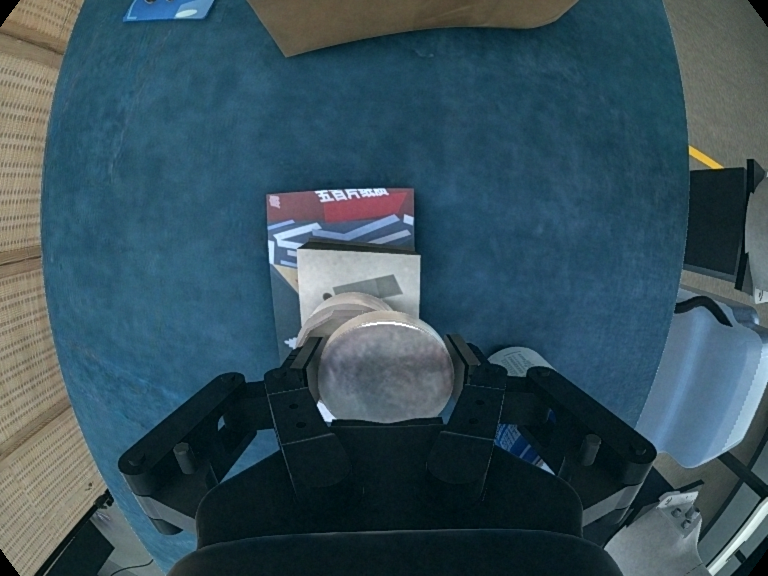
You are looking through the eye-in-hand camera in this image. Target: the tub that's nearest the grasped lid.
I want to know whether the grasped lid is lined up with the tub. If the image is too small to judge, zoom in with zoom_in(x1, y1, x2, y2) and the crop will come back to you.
zoom_in(280, 180, 610, 510)
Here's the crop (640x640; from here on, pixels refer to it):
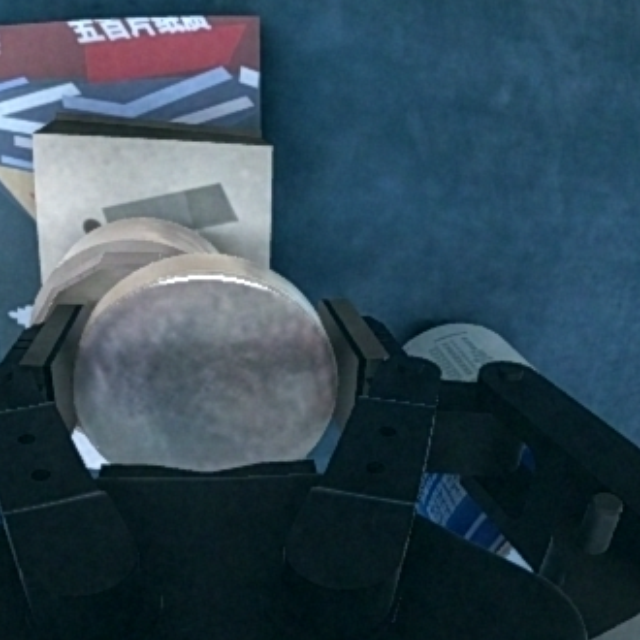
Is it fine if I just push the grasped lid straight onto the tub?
No. Tilt the grasped lid's rear end 3° closer to the camera, pivoting on its leading end. Move the grasped lid 17.2 mm left and 3.0 mm farther from the camera. Then push it straight on.
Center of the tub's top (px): [131, 363]
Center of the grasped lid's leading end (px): [203, 369]
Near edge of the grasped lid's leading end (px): [221, 252]
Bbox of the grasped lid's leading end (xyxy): [79, 251, 327, 466]
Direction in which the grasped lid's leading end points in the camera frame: [-0.01, -0.26, 0.97]
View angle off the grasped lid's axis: 30°
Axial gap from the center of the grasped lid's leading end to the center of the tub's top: 4.6 mm
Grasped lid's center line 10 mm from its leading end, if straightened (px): [203, 390]
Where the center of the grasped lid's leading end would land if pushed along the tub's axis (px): [203, 361]
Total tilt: 3°
